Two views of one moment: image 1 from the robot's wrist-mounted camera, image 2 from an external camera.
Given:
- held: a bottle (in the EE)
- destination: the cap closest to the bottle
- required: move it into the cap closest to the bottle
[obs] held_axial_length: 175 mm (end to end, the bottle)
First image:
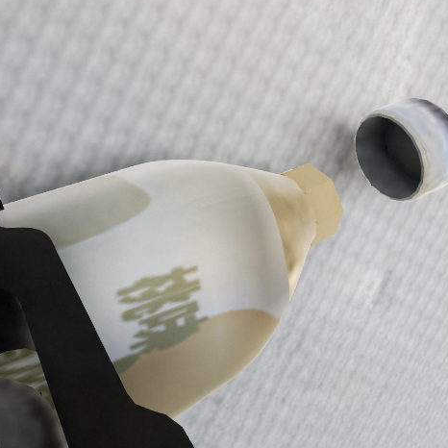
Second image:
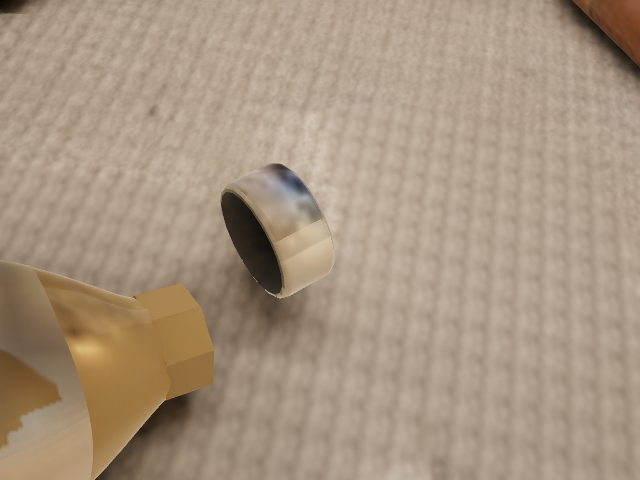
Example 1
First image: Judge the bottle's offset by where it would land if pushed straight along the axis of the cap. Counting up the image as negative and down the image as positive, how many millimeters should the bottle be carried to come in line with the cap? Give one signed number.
-3.6 mm
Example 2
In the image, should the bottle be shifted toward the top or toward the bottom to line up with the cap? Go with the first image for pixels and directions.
Toward the top
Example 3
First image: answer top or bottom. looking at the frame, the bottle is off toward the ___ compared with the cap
bottom
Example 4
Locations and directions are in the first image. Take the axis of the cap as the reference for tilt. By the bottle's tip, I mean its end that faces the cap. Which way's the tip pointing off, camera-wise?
Away from the camera.
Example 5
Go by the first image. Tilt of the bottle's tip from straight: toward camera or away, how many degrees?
Away, 15°
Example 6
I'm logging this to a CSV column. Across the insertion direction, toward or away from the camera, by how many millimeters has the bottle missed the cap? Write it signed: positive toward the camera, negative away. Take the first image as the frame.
-15.4
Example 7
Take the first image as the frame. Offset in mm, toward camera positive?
-15.4 mm
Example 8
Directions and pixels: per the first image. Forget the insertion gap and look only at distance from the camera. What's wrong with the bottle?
Too far from the camera.
